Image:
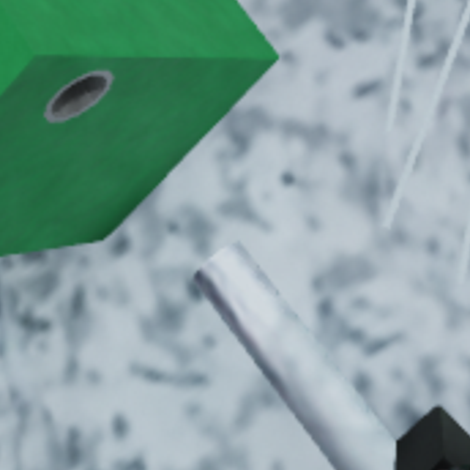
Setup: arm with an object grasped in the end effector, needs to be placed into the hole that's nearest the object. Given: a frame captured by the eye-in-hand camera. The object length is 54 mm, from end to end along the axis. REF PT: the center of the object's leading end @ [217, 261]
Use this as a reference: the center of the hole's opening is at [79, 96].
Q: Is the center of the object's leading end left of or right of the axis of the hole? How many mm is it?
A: right, 3.0 mm

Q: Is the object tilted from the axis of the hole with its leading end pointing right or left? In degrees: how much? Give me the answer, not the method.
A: left, 3°

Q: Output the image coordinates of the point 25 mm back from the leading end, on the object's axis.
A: [341, 425]

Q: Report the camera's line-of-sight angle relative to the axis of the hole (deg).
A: 66°

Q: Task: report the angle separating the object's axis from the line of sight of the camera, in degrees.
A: 76°

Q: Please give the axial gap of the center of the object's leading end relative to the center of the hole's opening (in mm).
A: 30.8 mm

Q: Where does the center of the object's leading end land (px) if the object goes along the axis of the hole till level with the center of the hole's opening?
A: [93, 79]

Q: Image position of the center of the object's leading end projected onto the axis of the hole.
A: [200, 278]
